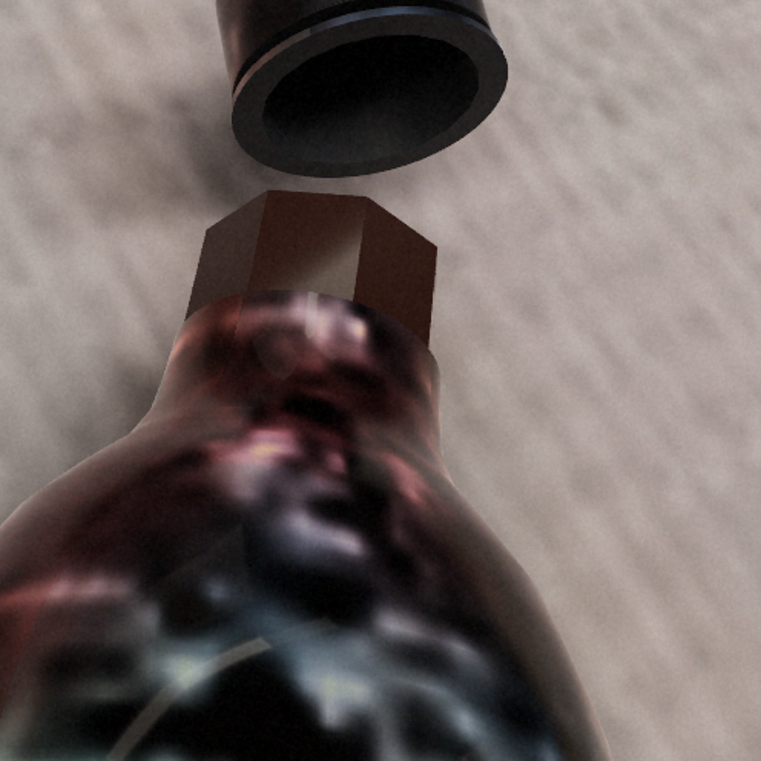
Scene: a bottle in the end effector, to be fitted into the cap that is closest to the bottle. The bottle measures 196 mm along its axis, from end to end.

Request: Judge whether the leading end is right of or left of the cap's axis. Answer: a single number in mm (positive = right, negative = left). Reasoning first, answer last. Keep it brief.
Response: Leading end at (322, 266), cap at (370, 103)
Gap along the axis ≈ 18.6 mm
Pushed straight in, it lands at (291, 119)
Its miss has a component of 80.2 px left
Scale that way ≈ 9.04 px/mm
Offset = 80.2 / 9.04 = 8.9 mm
Final answer: -8.9
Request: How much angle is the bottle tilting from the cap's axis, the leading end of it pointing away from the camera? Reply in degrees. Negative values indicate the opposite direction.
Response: +13
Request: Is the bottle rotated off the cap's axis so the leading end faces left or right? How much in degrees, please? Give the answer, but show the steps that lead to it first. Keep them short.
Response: Leading end at (322, 266)
30 mm back along its center line: (281, 533)
If it were straight, that would be at (381, 554)
The difference has a component of 90.0 px left
At about 11.04 px/mm, that's 90.0 / 11.04 = 8.2 mm
Its tail end leans asin(8.2 / 30) = 16° that way, so its leading end points right
Final answer: 16° right
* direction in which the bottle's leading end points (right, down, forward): [0.15, -0.74, 0.65]
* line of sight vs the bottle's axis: 53°
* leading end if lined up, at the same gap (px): (406, 249)
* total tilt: 20°
